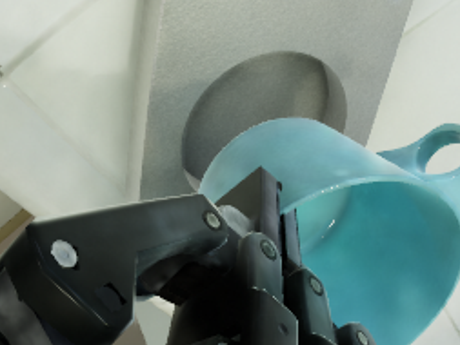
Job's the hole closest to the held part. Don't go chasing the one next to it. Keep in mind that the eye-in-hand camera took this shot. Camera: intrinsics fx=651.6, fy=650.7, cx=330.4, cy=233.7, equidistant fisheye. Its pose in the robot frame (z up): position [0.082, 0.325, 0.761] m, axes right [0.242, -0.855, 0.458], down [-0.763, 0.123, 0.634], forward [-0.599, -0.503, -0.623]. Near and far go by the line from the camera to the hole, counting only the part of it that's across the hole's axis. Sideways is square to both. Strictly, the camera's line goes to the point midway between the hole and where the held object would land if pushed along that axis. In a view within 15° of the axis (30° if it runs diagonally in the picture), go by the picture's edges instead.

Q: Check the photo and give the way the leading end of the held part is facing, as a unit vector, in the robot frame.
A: [-0.07, -0.05, -1.00]
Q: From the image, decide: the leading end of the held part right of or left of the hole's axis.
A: Left
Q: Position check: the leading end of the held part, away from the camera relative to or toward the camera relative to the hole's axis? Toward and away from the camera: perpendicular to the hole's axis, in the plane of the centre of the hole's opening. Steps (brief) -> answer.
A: Leading end at (276, 191), hole at (268, 136)
Gap along the axis ≈ 24.1 mm
Pushed straight in, it lands at (253, 158)
Its miss has a component of 9.6 px away from the camera
Scale that way ≈ 1.76 px/mm
Offset = 9.6 / 1.76 = 5.5 mm
So: Away
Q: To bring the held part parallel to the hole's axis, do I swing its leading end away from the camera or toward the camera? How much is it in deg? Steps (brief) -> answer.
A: Leading end at (276, 191)
50 mm back along its center line: (328, 269)
If it were straight, that would be at (333, 275)
The difference has a component of 7.1 px toward the camera
At about 1.67 px/mm, that's 7.1 / 1.67 = 4.3 mm
Its rear end leans asin(4.3 / 50) = 5° that way, so its leading end points away from the camera
So: 5 degrees toward
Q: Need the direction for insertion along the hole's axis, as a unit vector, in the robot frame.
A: [0.00, 0.00, -1.00]
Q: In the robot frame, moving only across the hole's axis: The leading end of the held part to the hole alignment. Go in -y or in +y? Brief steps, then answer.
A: Move right ≈ 10.6 mm, along [0.63, -0.77, 0.00]
Move away from the camera ≈ -5.5 mm, along [-0.77, -0.63, 0.00]
y: 10.6 × -0.77 + -5.5 × -0.63 = -4.7 mm
So: -y
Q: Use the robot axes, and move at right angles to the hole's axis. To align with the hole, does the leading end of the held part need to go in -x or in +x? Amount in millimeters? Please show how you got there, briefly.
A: Move right ≈ 10.6 mm, along [0.63, -0.77, 0.00]
Move away from the camera ≈ -5.5 mm, along [-0.77, -0.63, 0.00]
x: 10.6 × 0.63 + -5.5 × -0.77 = 10.9 mm
So: 10.9 mm +x
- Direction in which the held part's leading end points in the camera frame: [-0.43, -0.59, 0.69]
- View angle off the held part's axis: 41 degrees
